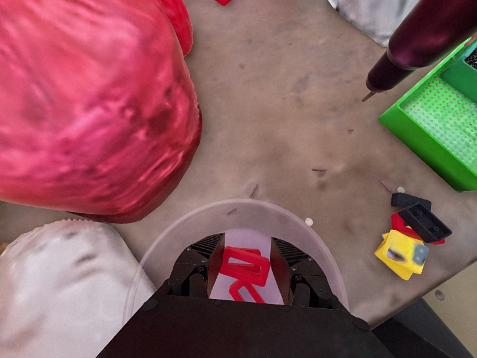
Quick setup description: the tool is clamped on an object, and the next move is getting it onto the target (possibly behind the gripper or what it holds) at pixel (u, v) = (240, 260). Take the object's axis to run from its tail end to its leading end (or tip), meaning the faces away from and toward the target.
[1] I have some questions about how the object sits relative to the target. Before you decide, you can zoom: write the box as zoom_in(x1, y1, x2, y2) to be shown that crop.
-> zoom_in(190, 210, 290, 310)
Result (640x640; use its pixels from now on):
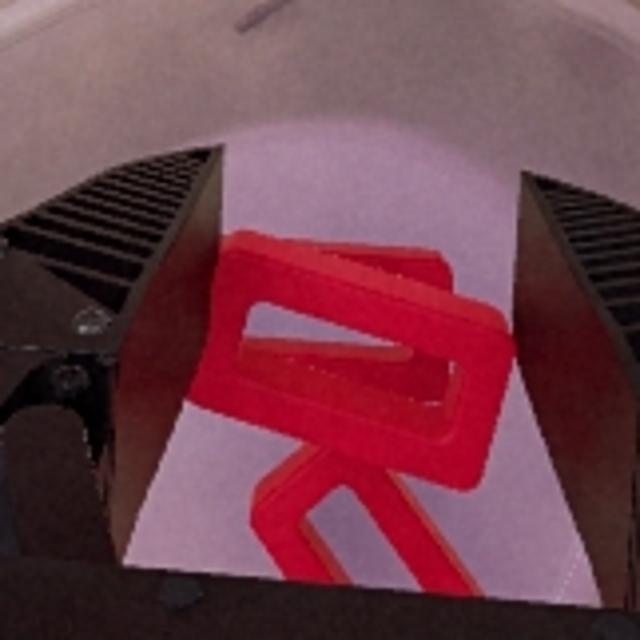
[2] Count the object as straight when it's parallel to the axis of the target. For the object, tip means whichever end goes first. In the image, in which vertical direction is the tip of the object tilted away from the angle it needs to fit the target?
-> Up
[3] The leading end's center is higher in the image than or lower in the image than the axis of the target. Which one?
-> higher
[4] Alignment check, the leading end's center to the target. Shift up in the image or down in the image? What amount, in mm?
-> down, 3.2 mm
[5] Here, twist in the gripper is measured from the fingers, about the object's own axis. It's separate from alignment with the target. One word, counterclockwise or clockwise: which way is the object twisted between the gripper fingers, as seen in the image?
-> clockwise
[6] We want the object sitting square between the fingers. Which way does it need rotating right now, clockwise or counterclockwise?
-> It needs rotating counterclockwise, by 12°.
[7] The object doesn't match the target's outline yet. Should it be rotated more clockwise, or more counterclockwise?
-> It should be rotated more counterclockwise.
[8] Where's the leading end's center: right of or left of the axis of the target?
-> right
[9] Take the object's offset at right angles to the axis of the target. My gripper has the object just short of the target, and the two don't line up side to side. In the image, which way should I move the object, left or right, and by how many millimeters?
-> Left, 4.0 mm
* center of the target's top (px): (322, 323)
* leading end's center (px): (349, 340)
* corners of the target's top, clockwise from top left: (197, 241), (455, 259), (450, 408), (185, 389)
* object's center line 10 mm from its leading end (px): (348, 367)
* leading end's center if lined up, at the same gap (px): (323, 362)
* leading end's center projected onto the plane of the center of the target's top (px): (344, 304)
